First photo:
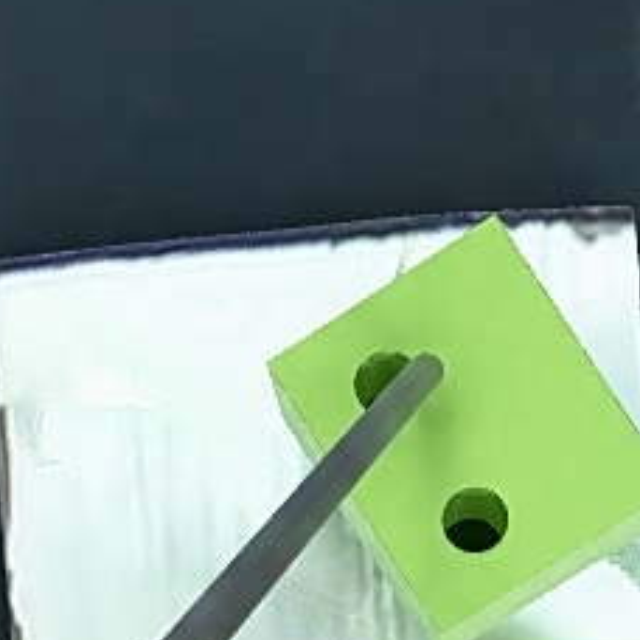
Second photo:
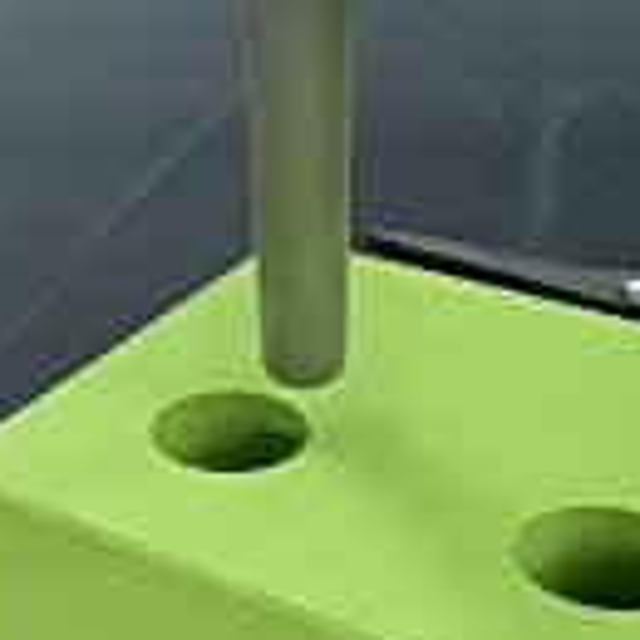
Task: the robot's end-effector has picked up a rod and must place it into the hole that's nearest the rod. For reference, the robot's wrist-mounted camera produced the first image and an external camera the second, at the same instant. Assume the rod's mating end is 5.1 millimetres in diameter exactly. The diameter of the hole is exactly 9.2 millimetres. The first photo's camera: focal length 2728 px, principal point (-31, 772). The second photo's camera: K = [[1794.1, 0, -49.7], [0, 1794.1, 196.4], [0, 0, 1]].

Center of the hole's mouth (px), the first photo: (387, 384)
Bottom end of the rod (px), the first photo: (426, 371)
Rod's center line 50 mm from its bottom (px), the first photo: (356, 454)
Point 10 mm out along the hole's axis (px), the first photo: (386, 370)
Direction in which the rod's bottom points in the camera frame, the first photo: [0.32, -0.33, 0.89]
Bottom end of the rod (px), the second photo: (303, 356)
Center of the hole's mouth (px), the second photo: (229, 430)
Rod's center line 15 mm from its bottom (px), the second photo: (302, 178)
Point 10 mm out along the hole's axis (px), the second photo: (223, 273)
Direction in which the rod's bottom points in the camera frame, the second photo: [0.15, 0.68, 0.72]
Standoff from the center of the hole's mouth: 3 mm
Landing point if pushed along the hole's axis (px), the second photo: (304, 402)
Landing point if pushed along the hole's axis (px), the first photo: (426, 375)
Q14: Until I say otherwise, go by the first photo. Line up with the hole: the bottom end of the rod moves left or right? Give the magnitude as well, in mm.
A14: Left, 5 mm
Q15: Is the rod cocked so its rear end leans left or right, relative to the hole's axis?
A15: Left
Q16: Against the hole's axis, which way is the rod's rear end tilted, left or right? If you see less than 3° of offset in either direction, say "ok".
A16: Left
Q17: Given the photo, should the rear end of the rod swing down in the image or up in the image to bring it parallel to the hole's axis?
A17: Up
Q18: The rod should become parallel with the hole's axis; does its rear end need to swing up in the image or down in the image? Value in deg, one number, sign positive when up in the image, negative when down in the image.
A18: 22
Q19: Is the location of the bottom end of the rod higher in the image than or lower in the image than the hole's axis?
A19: Higher
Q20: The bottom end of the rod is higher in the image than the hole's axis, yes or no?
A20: Yes
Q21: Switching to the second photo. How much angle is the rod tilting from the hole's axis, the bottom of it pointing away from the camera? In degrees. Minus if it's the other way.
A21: 24
